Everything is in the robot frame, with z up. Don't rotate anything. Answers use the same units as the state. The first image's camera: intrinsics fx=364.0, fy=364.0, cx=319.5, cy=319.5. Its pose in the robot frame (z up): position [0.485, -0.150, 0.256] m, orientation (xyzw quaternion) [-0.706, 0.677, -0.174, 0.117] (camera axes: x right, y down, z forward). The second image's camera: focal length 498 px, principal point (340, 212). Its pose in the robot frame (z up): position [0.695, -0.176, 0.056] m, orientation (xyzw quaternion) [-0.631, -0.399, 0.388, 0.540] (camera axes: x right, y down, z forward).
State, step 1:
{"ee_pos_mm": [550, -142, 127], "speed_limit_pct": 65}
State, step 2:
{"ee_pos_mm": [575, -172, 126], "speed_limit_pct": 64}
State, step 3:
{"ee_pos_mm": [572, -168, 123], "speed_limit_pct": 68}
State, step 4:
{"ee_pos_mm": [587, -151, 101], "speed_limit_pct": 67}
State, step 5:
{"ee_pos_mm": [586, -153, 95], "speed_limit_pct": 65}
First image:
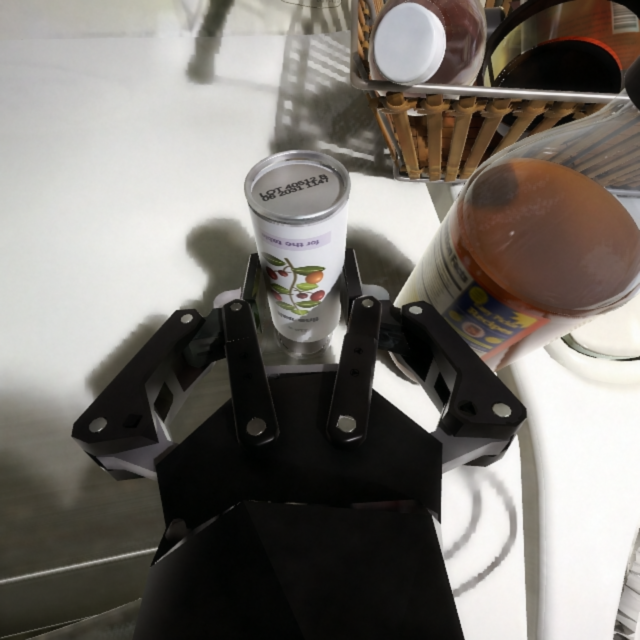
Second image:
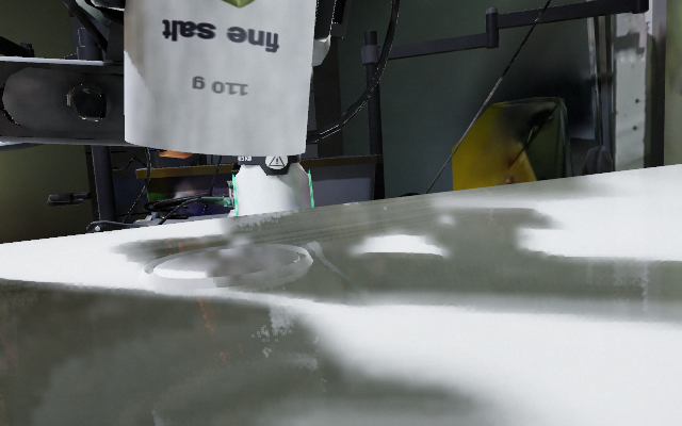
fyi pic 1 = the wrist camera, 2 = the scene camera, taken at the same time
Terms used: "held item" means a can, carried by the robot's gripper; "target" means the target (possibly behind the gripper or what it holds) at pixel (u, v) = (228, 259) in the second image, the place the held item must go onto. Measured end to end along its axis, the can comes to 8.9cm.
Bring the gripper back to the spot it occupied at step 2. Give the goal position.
[575, -172, 126]
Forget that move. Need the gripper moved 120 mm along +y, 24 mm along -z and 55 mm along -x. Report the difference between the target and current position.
[-55, 120, -24]
